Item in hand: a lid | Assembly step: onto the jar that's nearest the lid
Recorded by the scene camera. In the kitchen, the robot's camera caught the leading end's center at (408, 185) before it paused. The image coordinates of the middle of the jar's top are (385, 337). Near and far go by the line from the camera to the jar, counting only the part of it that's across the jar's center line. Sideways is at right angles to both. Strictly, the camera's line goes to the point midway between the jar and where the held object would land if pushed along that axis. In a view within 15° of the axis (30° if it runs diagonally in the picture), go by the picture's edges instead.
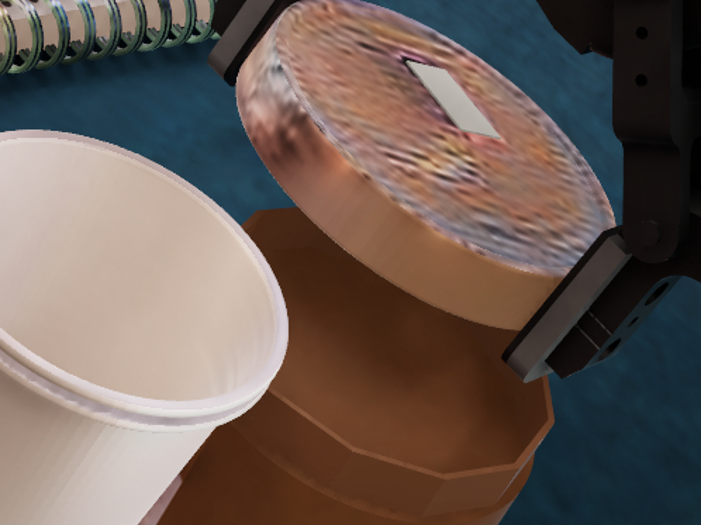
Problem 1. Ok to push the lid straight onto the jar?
Not yet. Tilt the lid's top 5° left and 8° closer to the camera, pivoting on its leading end. Shift the lid 12 mm right and 25 mm closer to the camera. Then push it straight on.

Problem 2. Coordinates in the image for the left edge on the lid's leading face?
(243, 63)

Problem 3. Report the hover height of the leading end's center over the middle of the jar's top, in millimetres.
18 mm

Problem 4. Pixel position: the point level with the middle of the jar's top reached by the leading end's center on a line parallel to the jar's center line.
(371, 246)

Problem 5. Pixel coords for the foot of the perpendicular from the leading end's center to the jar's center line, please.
(424, 275)
